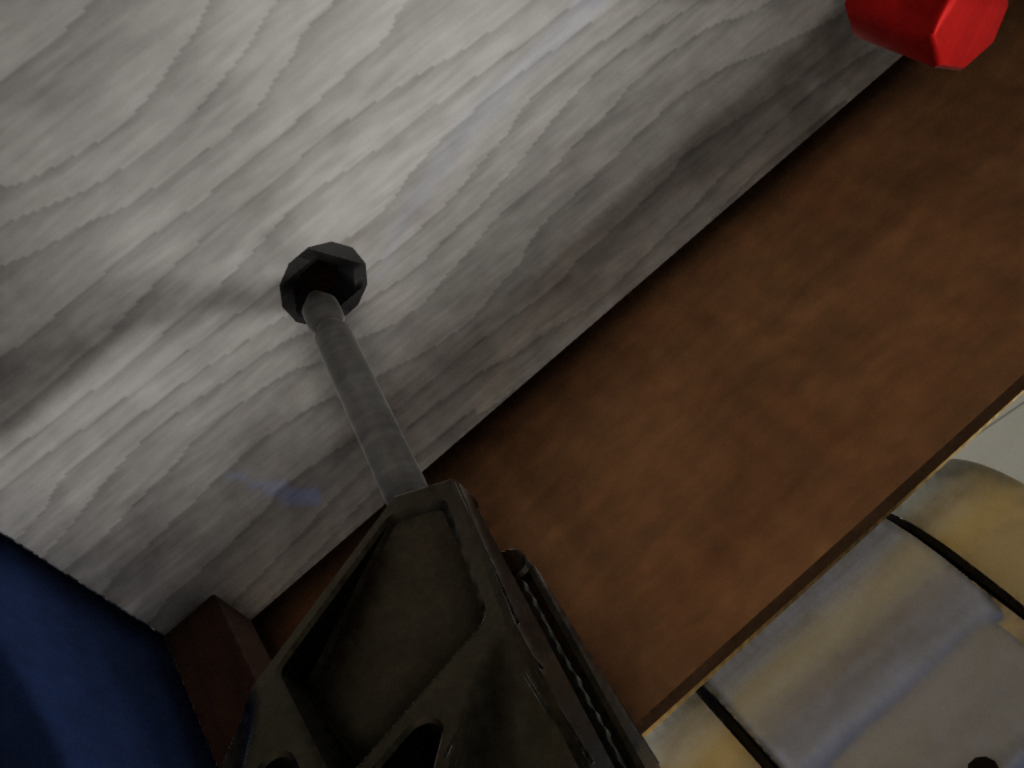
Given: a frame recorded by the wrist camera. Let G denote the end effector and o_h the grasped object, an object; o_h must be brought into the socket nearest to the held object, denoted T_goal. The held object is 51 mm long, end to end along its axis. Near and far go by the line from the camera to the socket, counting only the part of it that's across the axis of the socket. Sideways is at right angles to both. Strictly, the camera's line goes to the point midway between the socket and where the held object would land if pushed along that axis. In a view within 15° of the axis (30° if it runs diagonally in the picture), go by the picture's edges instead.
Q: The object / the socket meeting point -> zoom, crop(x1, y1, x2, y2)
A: crop(190, 210, 480, 500)
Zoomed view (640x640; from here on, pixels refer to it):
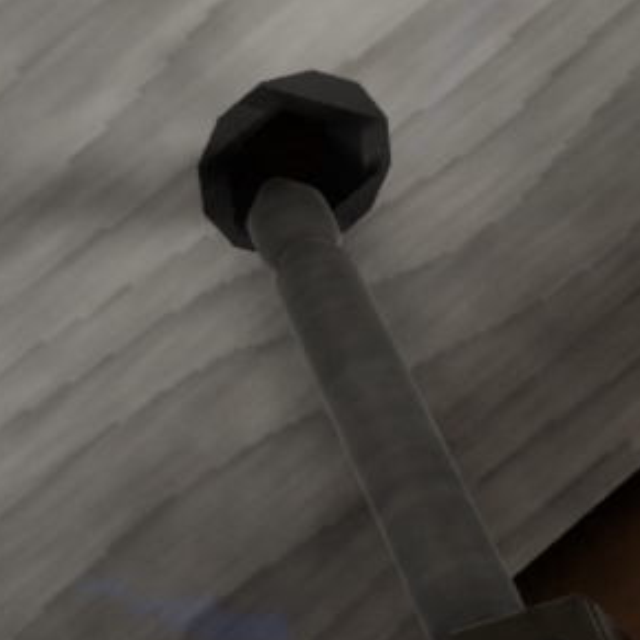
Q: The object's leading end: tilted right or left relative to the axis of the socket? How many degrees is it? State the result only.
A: 9 deg right
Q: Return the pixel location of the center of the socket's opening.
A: (296, 165)
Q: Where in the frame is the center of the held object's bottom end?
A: (274, 189)
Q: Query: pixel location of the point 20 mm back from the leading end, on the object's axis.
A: (389, 435)
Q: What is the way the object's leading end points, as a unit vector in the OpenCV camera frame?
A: [-0.38, -0.59, 0.71]
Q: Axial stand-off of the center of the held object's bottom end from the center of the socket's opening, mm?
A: 1.0 mm
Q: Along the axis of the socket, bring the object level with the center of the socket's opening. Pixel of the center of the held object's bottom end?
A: (267, 180)
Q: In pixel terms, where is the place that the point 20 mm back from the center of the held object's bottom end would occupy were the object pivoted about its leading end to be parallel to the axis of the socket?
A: (443, 392)
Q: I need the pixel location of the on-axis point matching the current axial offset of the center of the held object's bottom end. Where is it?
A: (304, 174)
